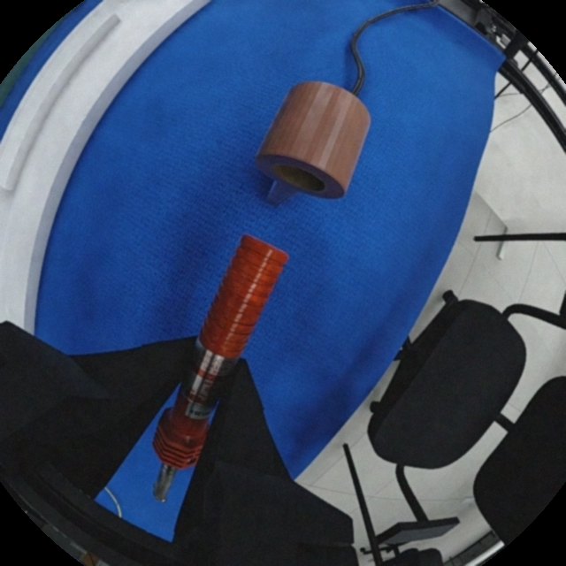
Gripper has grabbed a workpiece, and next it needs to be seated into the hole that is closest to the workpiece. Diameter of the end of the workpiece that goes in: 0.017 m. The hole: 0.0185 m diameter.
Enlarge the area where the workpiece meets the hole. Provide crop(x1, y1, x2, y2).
crop(70, 140, 410, 480)
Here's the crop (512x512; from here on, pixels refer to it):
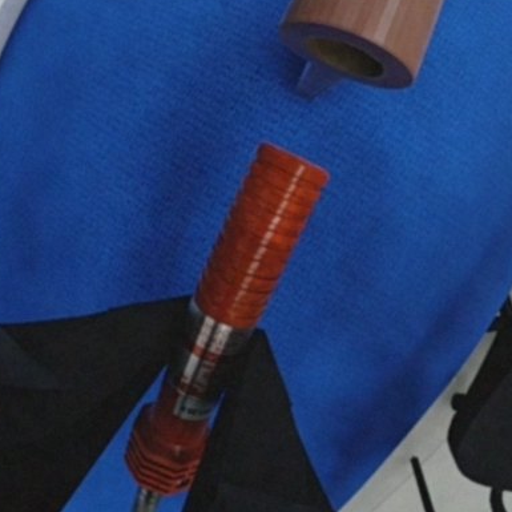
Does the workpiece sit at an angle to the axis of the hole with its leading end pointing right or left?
right
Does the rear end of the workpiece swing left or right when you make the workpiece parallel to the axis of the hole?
right
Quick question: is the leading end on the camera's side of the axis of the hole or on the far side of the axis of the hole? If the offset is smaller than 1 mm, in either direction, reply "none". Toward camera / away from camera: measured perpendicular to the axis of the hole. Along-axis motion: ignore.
none
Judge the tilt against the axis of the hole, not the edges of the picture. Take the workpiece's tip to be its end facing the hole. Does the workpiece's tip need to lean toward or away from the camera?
It needs to lean away from the camera.
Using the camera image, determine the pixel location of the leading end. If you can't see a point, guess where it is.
[296, 156]
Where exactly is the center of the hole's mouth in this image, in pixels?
[344, 58]
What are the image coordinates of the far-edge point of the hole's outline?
[339, 68]
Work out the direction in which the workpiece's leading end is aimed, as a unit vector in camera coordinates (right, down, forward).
[0.44, -0.88, -0.15]
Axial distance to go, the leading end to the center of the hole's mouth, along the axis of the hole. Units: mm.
24 mm
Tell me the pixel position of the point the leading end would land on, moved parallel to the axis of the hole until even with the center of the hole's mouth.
[336, 55]
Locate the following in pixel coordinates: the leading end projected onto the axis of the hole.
[304, 159]
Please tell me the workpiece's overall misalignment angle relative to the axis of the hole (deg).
5.8°
